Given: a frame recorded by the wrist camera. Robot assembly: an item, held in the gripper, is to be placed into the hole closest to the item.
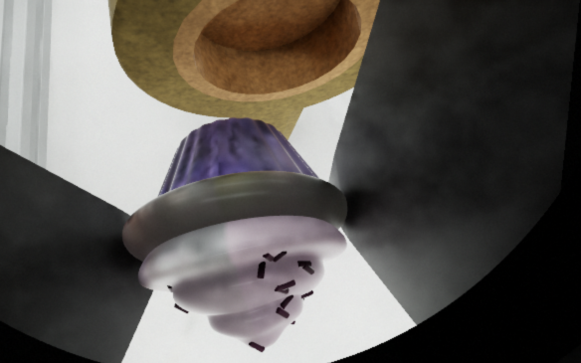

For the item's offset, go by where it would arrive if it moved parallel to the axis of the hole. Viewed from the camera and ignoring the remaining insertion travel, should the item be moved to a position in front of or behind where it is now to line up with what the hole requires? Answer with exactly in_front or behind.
in_front
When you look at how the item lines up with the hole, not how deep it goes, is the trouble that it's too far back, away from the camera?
Yes
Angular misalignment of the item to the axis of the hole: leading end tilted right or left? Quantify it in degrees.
left, 1°
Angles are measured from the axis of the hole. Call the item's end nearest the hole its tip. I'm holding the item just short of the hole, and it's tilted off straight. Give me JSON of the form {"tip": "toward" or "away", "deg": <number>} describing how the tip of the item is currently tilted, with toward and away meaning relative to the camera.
{"tip": "away", "deg": 11}
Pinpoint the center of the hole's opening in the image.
(277,52)
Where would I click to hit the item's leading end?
(230,146)
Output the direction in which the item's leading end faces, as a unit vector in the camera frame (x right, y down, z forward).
[-0.18, -0.91, 0.36]
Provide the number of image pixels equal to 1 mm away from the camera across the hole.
2.3
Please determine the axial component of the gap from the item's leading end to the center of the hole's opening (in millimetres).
18.9 mm
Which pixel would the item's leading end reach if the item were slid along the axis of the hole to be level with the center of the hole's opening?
(220,85)
